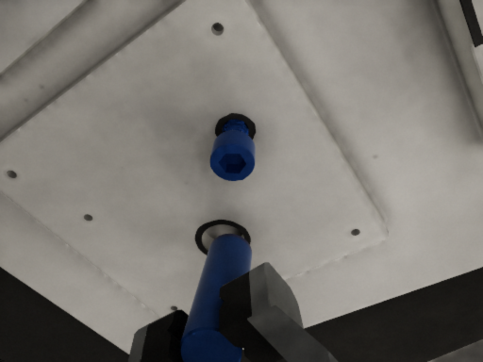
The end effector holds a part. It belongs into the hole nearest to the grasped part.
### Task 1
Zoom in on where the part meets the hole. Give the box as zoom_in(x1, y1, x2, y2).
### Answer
zoom_in(120, 132, 350, 362)
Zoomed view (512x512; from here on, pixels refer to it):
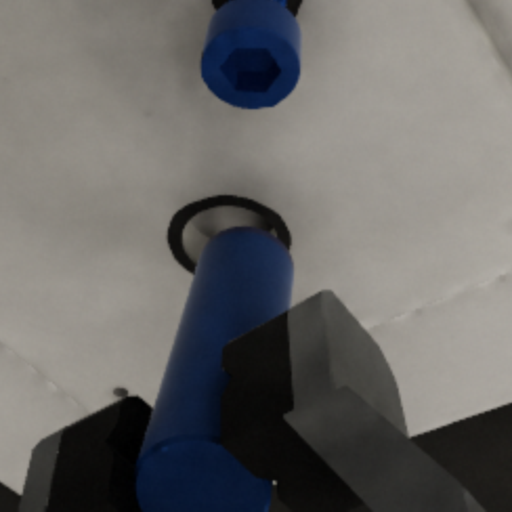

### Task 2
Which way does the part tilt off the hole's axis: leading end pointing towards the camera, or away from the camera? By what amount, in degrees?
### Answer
away, 16 deg

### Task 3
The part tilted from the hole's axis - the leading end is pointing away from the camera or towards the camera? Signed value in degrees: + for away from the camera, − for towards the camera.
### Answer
16

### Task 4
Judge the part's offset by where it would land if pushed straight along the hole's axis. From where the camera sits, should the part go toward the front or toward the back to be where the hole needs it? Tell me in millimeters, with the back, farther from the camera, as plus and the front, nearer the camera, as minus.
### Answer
+3.4 mm

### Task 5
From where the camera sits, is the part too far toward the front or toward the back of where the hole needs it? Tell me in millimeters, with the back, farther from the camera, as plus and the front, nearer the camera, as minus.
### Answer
-3.4 mm

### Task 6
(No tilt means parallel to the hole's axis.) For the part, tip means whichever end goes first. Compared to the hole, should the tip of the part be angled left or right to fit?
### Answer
Left.

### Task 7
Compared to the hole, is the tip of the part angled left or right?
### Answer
Right.
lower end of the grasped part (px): [246, 267]
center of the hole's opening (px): [229, 241]
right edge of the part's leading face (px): [294, 273]
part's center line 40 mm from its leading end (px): [210, 430]
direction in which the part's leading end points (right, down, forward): [0.08, -0.34, 0.94]
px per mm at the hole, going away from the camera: 4.0

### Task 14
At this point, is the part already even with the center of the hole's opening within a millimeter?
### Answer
no
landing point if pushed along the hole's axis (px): [249, 229]
